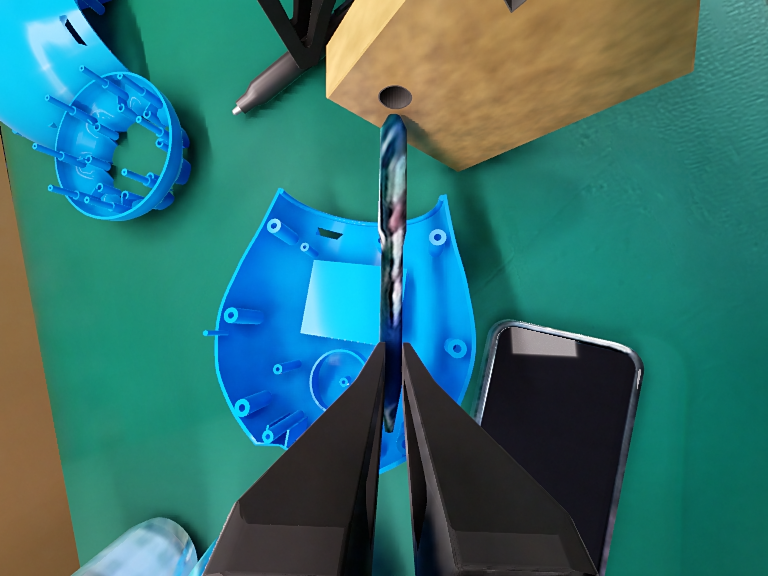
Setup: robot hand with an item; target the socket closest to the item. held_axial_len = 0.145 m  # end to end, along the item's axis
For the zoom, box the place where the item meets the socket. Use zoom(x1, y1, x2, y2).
zoom(320, 80, 460, 220)
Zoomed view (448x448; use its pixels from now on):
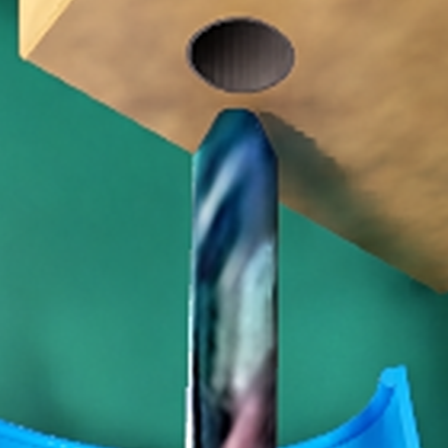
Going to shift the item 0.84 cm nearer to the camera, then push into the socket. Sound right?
No. Tilt the item's back end 3.4° nearer to the camera, pivoting on its leading end. Then make that move, and guide it straight in.
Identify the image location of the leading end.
(237, 118)
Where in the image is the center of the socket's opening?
(240, 57)
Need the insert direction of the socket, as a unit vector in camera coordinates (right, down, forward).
[0.00, -1.00, 0.02]
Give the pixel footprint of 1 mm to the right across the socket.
7.7
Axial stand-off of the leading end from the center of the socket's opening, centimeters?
0.19 cm
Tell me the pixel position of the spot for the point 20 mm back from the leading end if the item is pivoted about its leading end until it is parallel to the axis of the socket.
(237, 259)
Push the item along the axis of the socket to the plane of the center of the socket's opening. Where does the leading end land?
(237, 104)
